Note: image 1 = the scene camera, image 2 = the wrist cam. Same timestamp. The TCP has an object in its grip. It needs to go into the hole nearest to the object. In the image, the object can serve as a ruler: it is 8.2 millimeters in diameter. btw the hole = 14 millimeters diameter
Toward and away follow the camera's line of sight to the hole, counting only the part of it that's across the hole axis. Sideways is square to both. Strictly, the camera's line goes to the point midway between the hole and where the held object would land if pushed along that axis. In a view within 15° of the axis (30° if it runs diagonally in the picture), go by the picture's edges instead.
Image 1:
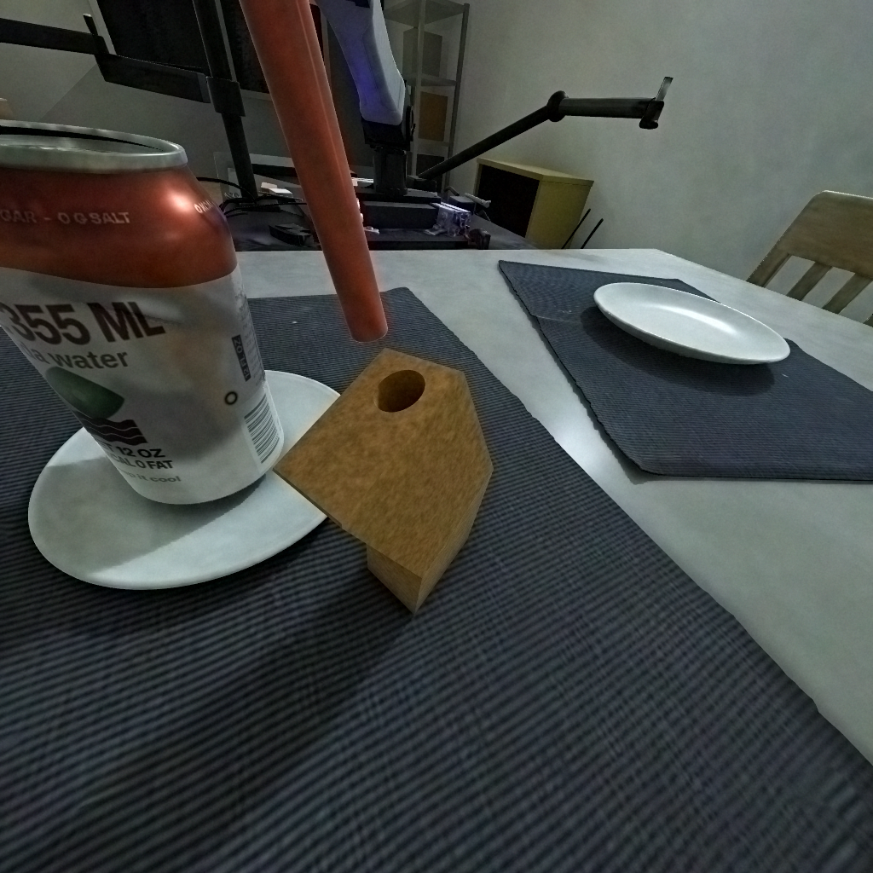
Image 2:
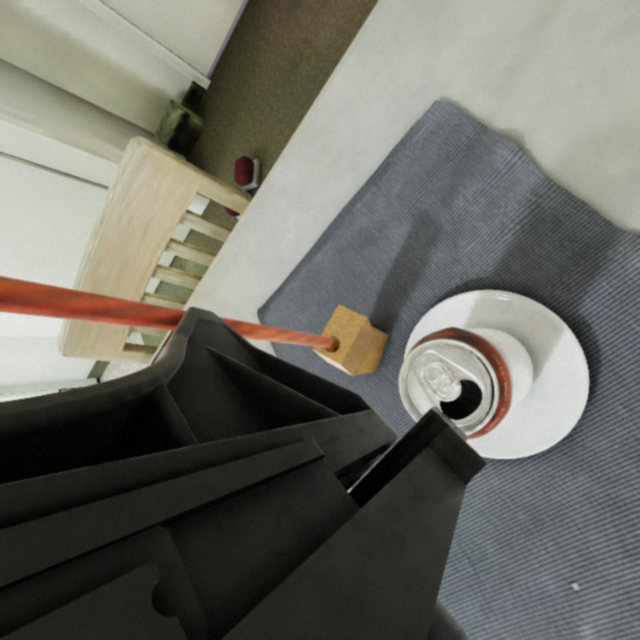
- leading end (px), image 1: [370, 333]
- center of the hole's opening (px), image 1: [398, 390]
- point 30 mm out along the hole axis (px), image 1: [336, 280]
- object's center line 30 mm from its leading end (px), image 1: [318, 155]
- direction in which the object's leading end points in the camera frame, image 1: [0.12, 0.71, 0.70]
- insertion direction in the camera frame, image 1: [0.28, 0.55, 0.79]
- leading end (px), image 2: [328, 342]
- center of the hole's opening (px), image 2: [331, 344]
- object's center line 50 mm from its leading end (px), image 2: [299, 338]
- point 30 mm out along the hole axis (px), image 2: [322, 333]
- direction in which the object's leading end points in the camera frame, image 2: [0.40, 0.12, 0.91]
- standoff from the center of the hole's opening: 16 mm
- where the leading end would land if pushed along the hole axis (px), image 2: [332, 347]
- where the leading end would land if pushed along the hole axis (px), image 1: [397, 382]
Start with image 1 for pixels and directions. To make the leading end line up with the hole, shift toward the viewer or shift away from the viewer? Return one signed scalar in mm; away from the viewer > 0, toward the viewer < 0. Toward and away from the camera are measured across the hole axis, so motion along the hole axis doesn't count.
-3
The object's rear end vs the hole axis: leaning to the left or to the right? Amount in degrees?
right, 13°
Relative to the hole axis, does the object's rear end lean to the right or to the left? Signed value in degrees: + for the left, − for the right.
-13
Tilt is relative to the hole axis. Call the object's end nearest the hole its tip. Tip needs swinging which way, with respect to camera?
Away from the camera.
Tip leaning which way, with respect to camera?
Toward the camera.
